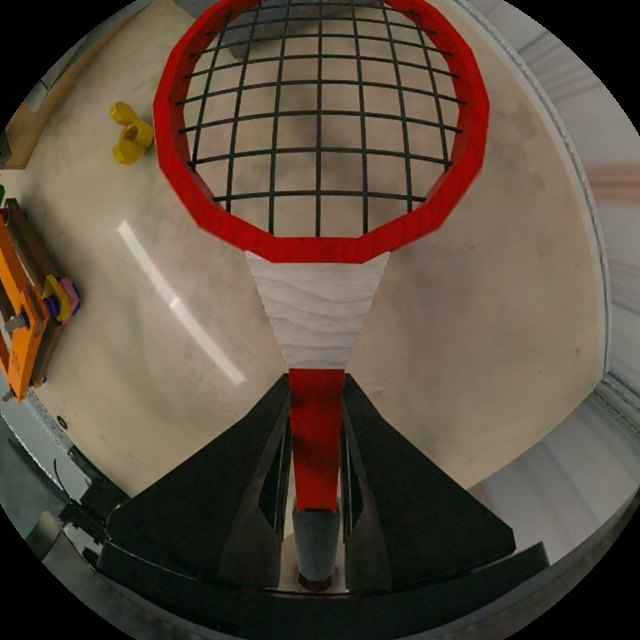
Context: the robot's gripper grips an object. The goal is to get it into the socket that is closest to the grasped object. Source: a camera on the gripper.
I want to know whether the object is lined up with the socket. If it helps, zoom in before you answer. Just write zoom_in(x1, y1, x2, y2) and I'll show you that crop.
zoom_in(270, 510, 380, 620)
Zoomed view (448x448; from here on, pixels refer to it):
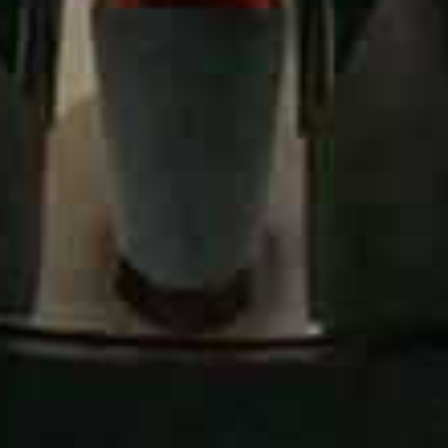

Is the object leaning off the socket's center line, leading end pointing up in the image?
no

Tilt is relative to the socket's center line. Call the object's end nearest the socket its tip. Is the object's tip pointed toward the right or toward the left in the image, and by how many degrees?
Toward the right, 3°

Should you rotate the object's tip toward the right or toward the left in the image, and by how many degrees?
Toward the left, 3°

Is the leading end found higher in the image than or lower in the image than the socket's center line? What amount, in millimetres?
higher, 6.5 mm

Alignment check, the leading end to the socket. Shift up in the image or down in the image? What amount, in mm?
down, 6.5 mm

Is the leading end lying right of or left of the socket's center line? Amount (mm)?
left, 0.1 mm
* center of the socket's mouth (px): (189,270)
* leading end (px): (190,233)
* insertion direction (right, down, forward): [-0.06, 0.94, 0.34]
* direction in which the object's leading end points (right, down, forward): [-0.01, 0.98, 0.21]
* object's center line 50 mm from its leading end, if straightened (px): (209,155)
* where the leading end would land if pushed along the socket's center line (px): (188,239)
